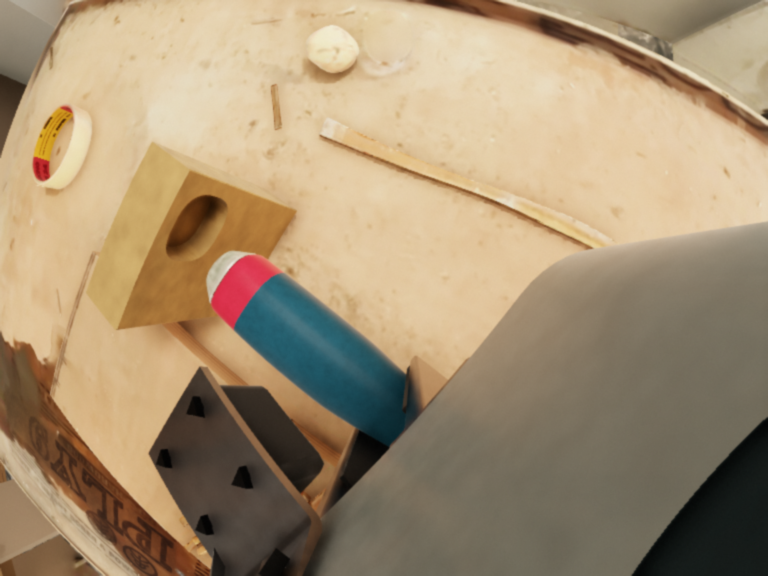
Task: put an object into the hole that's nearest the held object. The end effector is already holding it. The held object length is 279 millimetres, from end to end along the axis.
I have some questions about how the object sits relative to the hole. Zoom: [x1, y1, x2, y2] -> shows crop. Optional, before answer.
[60, 90, 420, 450]
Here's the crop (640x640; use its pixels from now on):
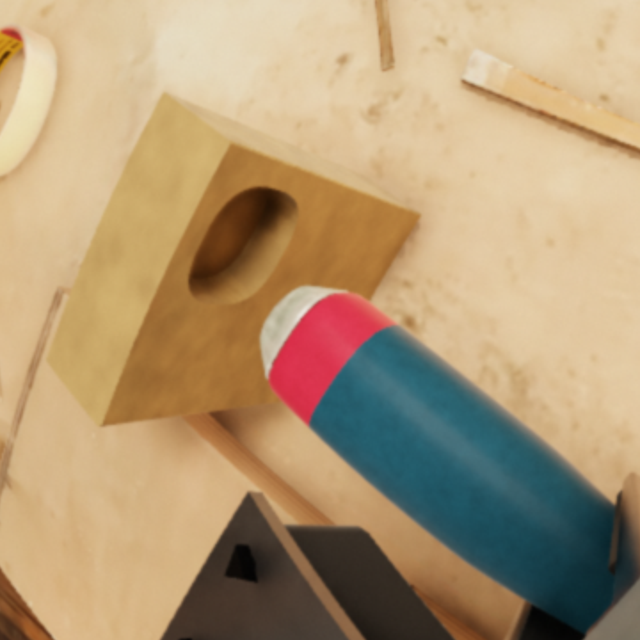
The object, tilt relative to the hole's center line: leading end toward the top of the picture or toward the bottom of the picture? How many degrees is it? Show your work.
Leading end at (283, 312)
50 mm back along its center line: (437, 445)
If it were straight, that would be at (436, 436)
The difference has a component of 7.3 px toward the bottom of the picture
At about 4.38 px/mm, that's 7.3 / 4.38 = 1.7 mm
Its back end leans asin(1.7 / 50) = 2° that way, so its leading end points toward the top of the picture
Answer: up, 2°
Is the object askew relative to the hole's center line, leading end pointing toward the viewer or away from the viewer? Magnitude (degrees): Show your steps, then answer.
If it were straight, the object would be seen about 59° from end-on
It's seen about 68° from end-on
Its back end leans 68 - 59 = 9° away from the viewer, so its leading end points toward the viewer
Answer: toward, 9°
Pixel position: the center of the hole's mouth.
(245, 247)
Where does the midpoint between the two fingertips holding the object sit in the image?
(622, 573)
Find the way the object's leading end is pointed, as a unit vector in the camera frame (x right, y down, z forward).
[-0.78, -0.62, 0.02]
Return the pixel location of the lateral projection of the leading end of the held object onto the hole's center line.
(296, 290)
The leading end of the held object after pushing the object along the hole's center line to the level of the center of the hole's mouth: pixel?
(233, 269)
